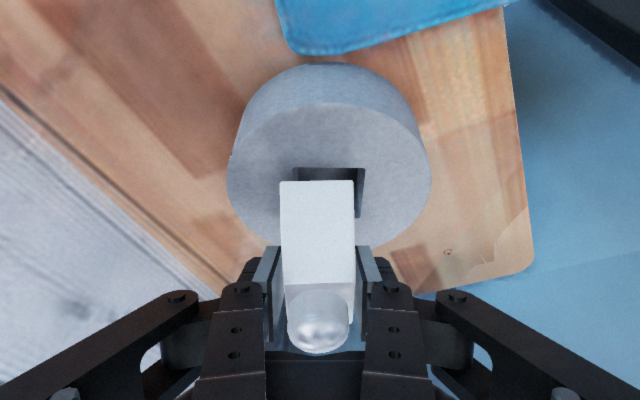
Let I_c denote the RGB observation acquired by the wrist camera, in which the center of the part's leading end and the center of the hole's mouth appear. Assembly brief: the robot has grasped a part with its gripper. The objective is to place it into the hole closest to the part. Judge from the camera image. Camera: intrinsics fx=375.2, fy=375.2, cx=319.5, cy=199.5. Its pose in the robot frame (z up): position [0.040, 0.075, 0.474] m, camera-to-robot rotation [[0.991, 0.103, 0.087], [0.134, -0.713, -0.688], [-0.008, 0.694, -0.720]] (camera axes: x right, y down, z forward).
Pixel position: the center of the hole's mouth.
(328, 194)

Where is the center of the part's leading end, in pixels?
(317, 208)

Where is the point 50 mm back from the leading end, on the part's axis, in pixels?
(317, 290)

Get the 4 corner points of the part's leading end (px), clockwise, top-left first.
(279, 180), (353, 178), (351, 232), (286, 234)

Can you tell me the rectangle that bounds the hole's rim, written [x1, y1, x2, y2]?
[292, 167, 365, 218]

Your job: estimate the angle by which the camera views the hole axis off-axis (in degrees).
43°

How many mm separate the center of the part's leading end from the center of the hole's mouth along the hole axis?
9.6 mm

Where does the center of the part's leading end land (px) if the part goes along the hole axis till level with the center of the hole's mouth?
(317, 194)

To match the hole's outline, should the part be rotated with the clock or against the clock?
with

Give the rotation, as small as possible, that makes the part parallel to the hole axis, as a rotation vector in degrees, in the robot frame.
[5, 0, 0]

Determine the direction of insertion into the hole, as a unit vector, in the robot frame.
[0.00, 0.00, -1.00]

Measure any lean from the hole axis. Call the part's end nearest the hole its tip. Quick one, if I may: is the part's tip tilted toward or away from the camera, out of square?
Away

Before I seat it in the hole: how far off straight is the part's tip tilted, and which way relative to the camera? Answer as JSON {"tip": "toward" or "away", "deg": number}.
{"tip": "away", "deg": 5}

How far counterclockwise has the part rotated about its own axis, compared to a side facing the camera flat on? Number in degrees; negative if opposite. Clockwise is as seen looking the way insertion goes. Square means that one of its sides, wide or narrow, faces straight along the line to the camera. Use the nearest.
2

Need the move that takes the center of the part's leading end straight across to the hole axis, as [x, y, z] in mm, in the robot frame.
[5.3, 1.0, 0.0]
